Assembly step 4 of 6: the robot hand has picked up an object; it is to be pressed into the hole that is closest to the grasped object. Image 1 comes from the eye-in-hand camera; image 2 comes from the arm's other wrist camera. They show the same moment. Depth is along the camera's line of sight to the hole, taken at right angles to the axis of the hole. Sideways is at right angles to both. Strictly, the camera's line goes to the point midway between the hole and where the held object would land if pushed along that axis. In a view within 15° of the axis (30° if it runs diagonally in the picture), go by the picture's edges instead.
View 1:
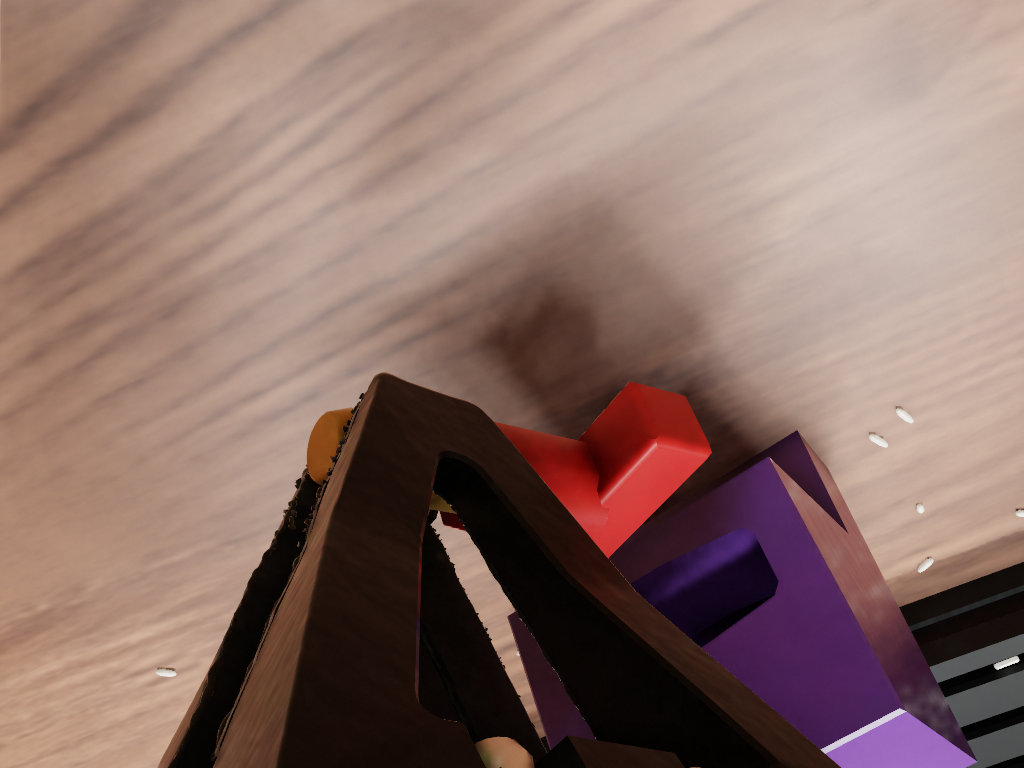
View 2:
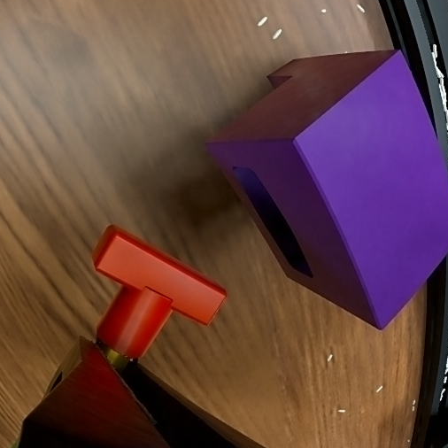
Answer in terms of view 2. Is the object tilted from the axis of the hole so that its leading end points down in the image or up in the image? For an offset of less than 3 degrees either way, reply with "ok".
Up
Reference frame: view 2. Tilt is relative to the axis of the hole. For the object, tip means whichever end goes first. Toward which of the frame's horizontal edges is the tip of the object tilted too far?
Toward the top edge
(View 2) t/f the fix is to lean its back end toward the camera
true
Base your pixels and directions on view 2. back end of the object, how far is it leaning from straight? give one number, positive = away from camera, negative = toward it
+11°
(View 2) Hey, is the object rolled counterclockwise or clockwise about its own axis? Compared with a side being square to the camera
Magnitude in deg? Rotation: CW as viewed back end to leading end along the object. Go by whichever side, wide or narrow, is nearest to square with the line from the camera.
22 degrees clockwise
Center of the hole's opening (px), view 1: (664, 614)
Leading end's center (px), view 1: (625, 503)
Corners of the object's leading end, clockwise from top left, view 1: (689, 390), (721, 454), (565, 609), (543, 546)
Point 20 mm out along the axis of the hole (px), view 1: (607, 580)
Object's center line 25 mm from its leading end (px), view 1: (488, 477)
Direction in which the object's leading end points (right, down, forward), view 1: [0.80, 0.20, 0.56]
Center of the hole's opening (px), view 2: (275, 223)
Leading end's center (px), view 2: (171, 257)
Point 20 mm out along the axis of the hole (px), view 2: (223, 267)
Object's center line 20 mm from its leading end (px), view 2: (134, 317)
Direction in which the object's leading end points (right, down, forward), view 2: [0.51, -0.85, -0.14]
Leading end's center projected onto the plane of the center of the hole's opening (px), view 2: (250, 192)
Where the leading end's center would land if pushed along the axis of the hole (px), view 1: (708, 563)
